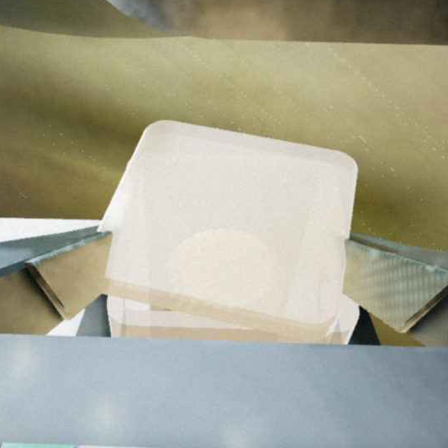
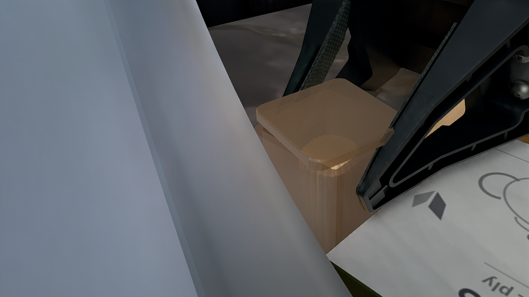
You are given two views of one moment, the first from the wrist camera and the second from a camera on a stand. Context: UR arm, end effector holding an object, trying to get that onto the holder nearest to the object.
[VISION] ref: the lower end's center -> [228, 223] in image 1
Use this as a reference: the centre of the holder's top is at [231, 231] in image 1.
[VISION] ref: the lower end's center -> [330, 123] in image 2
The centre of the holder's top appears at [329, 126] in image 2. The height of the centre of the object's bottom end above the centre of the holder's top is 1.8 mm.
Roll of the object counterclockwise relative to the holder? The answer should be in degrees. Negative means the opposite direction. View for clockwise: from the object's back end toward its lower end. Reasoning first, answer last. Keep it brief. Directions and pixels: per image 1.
Across its lower end, its midline runs from [118, 200] to [345, 247]
Matched to the holder, that would run from [112, 219] to [345, 227]
So it's rolled about 13° clockwise
Answer: -13

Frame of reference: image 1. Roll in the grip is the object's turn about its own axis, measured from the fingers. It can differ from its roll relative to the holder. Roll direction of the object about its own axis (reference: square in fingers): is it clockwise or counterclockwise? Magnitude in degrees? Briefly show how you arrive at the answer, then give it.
Across its lower end, its midline runs from [118, 200] to [345, 247]
Square in the fingers, that would run from [112, 218] to [345, 227]
So it's rolled about 13° clockwise
Answer: clockwise, 13°

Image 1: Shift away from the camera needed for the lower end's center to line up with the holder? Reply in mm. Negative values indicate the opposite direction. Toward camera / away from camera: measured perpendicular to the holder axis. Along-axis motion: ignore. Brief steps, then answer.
Image 1: lower end at [228, 223], holder at [231, 231]
Image 2: lower end at [330, 123], holder at [329, 126]
Let g be the gap along the axis, d the offset away from image 1's camera, and s the offset to the right in image 1
s ≈ -0.7 mm
In image 1 it looks 1.3 mm out along the axis: 0.65 g + 0.76 d = 1.3
In image 2 it looks 1.1 mm out along the axis: 0.83 g - 0.39 d + 0.41 s = 1.1
Solving: g = 1.8 mm, d = 0.2 mm
Answer: -0.2
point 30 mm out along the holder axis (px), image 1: [247, 87]
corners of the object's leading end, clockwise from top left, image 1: [150, 129], [355, 167], [333, 348], [78, 288]
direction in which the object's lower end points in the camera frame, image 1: [-0.01, 0.64, 0.77]
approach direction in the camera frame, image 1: [-0.01, 0.65, 0.76]
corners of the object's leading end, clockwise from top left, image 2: [252, 116], [341, 84], [415, 131], [316, 174]
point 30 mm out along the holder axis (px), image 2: [329, 46]
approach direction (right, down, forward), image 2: [0.08, 0.80, 0.59]
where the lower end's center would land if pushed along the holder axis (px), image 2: [330, 127]
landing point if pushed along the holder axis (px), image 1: [227, 229]
